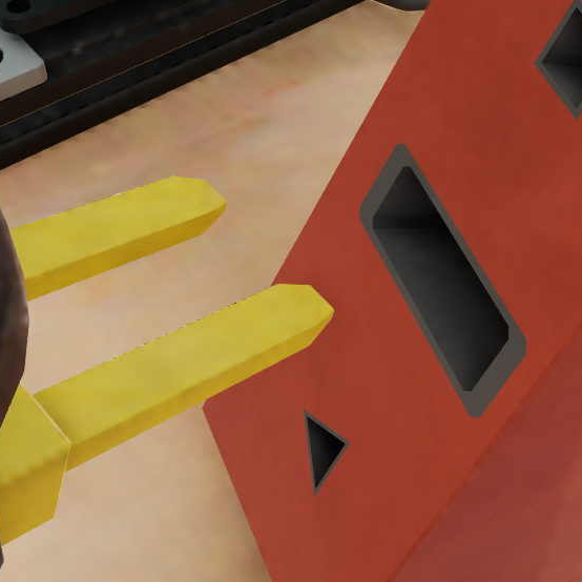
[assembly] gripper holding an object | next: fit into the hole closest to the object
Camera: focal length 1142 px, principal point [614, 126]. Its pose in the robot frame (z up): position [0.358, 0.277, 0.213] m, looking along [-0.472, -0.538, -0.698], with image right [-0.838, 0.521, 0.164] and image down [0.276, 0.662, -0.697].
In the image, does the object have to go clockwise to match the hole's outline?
Yes.
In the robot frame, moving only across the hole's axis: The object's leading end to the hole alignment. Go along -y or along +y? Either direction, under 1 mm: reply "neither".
neither
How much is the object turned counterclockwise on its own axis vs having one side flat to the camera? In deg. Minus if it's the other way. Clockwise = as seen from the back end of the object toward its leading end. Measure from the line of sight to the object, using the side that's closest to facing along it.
35
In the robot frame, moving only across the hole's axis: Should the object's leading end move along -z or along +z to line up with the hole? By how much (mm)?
-z, 5.3 mm
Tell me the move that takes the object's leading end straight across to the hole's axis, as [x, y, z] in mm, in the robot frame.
[2.6, 0.3, -5.3]
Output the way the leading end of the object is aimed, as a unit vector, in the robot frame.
[-0.91, -0.29, -0.28]
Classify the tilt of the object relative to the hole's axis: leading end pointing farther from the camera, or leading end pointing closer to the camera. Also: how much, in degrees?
farther, 6°
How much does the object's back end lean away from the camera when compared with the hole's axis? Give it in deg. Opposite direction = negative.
-6
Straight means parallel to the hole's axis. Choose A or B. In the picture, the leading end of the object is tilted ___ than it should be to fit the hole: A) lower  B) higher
B
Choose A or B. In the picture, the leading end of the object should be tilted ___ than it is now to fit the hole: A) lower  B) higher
A
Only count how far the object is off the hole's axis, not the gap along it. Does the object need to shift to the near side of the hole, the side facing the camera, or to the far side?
far
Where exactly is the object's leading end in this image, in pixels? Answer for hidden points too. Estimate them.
[267, 246]
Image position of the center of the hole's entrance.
[435, 274]
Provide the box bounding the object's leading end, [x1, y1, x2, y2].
[199, 173, 339, 324]
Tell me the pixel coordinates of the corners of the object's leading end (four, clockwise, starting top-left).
[204, 173], [339, 308], [333, 324], [199, 188]
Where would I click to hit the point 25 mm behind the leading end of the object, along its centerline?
[60, 332]
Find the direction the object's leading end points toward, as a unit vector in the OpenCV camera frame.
[0.57, -0.25, 0.79]
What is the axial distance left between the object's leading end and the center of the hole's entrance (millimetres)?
27.3 mm
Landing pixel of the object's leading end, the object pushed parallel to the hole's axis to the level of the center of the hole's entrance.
[454, 241]
